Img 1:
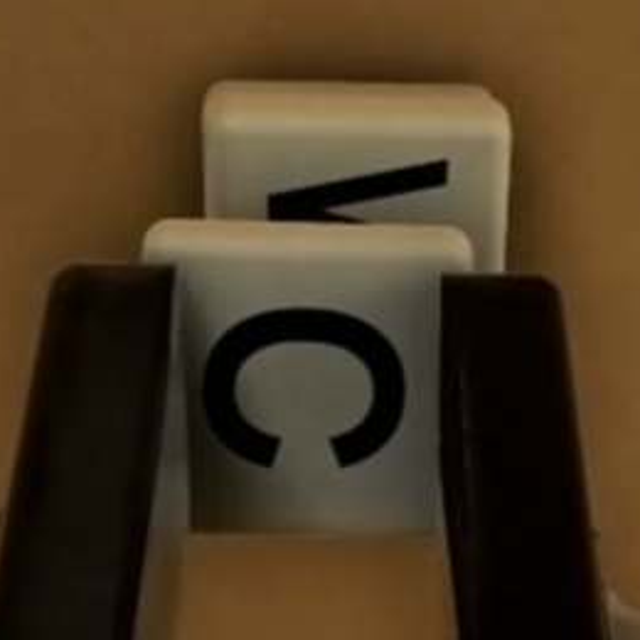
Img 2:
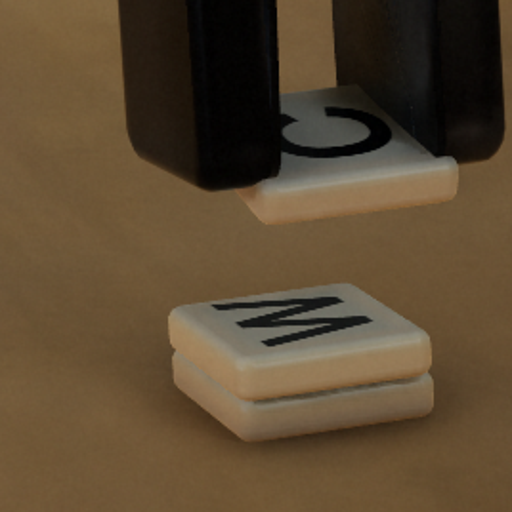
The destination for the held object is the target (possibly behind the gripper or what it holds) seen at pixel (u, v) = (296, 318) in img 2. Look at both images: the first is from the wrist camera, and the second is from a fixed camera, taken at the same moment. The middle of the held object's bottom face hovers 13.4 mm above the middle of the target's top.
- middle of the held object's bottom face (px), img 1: [306, 367]
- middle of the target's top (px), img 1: [359, 250]
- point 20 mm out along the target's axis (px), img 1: [357, 436]
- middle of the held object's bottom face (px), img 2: [322, 172]
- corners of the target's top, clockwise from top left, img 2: [162, 305], [351, 278], [435, 332], [236, 361]
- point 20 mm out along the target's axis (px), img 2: [287, 105]
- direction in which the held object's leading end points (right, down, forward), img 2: [0.02, 0.92, 0.39]
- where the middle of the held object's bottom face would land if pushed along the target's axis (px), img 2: [328, 314]
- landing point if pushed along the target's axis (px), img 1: [311, 247]
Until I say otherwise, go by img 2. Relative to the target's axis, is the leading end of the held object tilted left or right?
left
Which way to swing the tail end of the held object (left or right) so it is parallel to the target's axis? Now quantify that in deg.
left, 4 degrees
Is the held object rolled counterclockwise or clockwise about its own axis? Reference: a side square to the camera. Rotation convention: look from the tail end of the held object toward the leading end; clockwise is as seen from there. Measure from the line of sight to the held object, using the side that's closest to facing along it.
counterclockwise
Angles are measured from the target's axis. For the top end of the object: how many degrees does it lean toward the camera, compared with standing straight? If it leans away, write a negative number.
+11°
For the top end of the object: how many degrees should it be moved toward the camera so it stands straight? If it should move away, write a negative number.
-11°
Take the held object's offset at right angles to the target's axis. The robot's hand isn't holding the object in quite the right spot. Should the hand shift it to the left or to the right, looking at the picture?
It should shift it to the left.
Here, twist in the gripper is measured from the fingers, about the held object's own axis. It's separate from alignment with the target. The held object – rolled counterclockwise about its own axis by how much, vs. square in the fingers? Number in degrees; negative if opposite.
-1
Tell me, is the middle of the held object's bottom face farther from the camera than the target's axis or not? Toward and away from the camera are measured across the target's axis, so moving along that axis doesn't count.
yes
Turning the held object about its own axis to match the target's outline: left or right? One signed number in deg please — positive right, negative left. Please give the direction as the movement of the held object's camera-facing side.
+1
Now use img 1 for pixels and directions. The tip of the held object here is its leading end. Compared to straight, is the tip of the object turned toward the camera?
No
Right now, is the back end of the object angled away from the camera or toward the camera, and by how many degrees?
Toward the camera, 12 degrees
